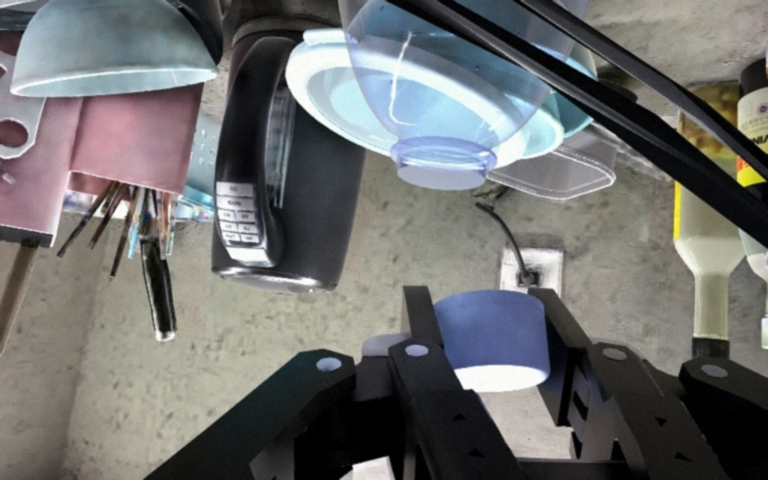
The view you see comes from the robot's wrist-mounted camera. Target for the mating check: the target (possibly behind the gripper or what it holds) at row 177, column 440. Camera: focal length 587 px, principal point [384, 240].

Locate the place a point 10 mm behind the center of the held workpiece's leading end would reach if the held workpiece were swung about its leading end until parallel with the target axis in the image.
[482, 348]
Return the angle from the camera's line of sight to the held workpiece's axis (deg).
70.0 deg
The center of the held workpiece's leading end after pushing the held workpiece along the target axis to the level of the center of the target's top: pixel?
[496, 180]
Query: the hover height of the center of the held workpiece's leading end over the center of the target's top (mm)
36.3 mm
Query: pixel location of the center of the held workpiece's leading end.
[485, 310]
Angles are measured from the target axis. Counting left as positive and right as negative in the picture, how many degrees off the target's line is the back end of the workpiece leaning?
-7.9°
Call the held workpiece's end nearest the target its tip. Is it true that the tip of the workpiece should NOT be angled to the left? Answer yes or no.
yes
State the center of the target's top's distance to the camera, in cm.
16.9 cm
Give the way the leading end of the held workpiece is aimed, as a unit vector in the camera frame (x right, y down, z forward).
[0.01, -0.89, 0.46]
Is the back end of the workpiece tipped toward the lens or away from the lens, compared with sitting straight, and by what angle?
Toward the lens, 16.1°
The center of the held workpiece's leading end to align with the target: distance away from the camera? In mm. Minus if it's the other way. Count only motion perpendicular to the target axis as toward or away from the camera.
1.6
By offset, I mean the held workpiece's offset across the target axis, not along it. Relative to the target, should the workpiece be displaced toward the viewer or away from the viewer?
Away from the viewer
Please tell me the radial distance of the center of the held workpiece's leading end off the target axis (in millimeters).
15.8 mm
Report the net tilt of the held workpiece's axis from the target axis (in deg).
17.9 deg
